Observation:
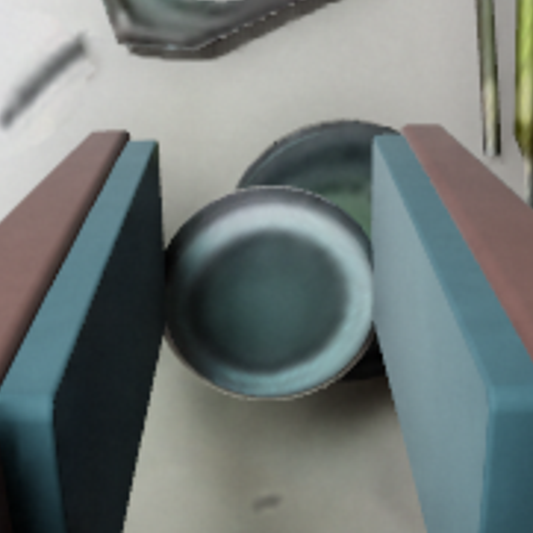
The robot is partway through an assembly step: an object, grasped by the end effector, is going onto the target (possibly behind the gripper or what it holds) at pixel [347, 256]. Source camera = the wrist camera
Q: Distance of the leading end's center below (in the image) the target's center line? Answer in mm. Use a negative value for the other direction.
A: 0
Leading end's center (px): (269, 291)
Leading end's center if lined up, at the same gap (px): (360, 290)

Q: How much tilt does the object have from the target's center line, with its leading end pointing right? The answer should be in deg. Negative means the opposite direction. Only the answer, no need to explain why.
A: 0
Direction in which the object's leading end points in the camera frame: [-0.02, -0.34, 0.94]
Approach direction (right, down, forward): [-0.01, -0.22, 0.98]

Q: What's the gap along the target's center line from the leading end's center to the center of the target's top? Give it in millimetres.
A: Unclear when looking along the axis: probably 7 to 21 mm. A side view would settle it.
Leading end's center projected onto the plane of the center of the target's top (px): (268, 257)
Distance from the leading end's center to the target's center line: 10 mm
